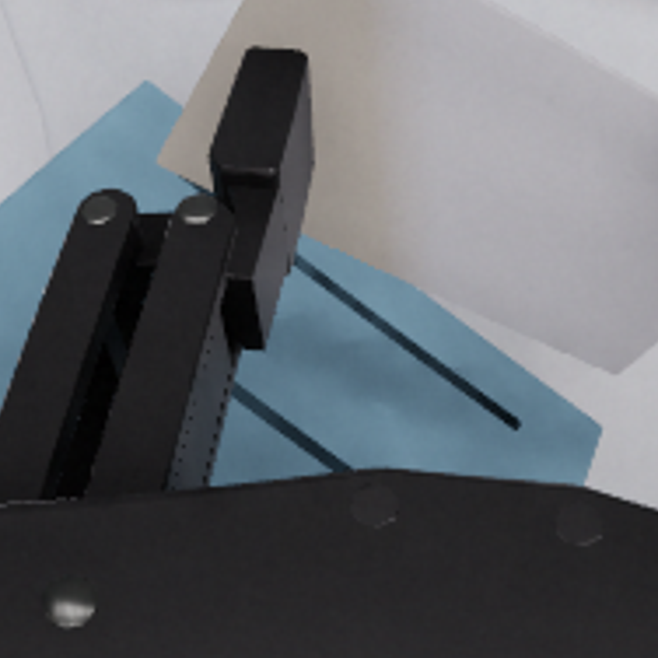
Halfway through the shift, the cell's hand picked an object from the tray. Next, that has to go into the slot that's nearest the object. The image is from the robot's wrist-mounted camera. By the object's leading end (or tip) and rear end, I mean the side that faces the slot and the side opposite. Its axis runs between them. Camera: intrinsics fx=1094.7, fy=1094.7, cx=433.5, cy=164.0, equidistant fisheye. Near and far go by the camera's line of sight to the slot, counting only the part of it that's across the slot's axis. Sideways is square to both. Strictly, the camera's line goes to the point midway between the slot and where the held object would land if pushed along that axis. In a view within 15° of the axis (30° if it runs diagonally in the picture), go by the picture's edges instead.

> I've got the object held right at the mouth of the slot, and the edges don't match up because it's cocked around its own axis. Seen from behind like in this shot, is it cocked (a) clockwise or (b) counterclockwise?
b
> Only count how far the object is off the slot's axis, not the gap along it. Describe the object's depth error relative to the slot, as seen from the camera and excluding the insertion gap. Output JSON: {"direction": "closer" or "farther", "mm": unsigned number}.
{"direction": "farther", "mm": 7}
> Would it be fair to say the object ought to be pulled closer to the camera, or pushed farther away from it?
pulled
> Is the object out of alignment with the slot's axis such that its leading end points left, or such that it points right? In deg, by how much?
0°
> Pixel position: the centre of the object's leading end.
(400, 277)
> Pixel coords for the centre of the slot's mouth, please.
(272, 417)
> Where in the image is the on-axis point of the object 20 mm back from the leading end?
(476, 190)
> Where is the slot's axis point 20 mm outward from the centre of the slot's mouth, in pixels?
(328, 354)
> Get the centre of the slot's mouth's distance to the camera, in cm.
17.2 cm
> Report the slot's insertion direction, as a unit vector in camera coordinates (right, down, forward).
[-0.51, 0.61, 0.61]
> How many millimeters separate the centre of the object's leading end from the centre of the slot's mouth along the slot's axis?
34 mm
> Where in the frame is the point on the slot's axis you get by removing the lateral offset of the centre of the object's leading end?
(376, 301)
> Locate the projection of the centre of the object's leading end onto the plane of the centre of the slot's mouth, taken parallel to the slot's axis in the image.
(296, 394)
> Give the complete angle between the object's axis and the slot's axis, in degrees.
1
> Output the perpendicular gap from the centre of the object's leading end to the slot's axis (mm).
7
